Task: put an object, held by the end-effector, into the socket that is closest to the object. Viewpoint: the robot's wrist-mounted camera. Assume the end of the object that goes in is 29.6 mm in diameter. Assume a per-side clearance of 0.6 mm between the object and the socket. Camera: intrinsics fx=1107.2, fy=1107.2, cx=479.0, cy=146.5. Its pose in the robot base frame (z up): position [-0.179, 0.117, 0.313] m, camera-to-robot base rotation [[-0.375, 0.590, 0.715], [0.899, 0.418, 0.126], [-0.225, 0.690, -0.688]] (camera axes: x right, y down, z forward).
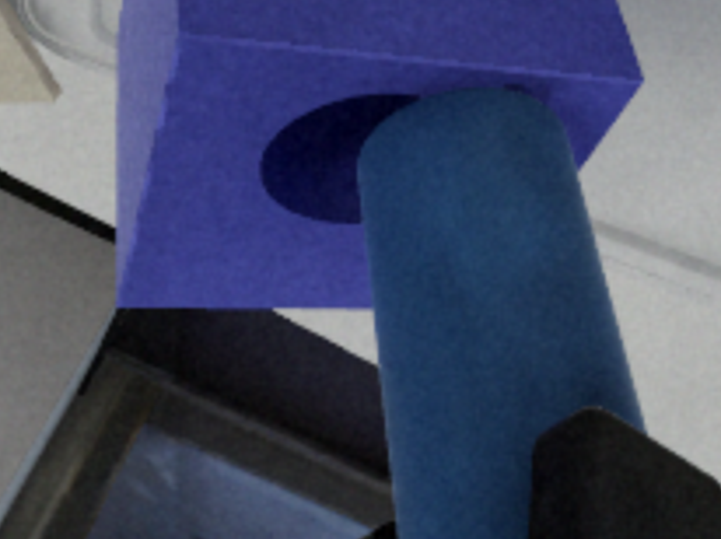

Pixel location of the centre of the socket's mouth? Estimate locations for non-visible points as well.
(372, 163)
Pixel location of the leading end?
(462, 156)
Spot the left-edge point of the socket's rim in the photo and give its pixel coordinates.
(262, 184)
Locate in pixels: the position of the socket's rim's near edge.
(355, 96)
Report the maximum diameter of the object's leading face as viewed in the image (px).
213 px
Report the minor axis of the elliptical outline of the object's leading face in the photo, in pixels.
131 px
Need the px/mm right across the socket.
7.2
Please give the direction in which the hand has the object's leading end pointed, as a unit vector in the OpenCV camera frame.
[-0.16, -0.77, 0.62]
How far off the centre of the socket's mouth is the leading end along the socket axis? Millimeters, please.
1.6 mm
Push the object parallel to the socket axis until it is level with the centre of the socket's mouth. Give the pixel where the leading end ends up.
(460, 147)
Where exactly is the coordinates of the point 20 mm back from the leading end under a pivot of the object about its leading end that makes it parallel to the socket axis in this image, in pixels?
(490, 282)
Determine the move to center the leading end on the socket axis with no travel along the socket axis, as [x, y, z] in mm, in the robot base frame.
[5.4, -10.2, 4.8]
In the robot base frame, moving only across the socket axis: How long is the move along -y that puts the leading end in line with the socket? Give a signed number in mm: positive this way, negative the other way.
10.2
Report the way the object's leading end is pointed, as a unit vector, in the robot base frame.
[0.05, -0.39, -0.92]
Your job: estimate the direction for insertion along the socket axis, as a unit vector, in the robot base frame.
[0.00, -0.43, -0.90]
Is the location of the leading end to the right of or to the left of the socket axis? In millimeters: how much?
Right, 12.5 mm
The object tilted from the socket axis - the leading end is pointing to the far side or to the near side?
Far side
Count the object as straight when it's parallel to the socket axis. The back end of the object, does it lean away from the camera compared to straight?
No
